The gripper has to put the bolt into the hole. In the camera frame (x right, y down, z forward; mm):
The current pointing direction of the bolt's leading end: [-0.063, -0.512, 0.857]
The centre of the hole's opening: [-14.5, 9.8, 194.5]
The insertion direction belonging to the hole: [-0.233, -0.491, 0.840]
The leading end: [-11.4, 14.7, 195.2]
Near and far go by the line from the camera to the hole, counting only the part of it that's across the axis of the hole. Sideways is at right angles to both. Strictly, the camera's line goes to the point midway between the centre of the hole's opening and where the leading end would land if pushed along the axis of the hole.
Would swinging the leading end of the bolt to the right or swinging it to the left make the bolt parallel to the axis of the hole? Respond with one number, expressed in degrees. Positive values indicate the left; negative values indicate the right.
10
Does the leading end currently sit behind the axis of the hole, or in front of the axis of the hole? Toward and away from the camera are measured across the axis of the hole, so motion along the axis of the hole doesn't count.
Behind
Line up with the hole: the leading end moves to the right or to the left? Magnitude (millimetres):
1 mm left
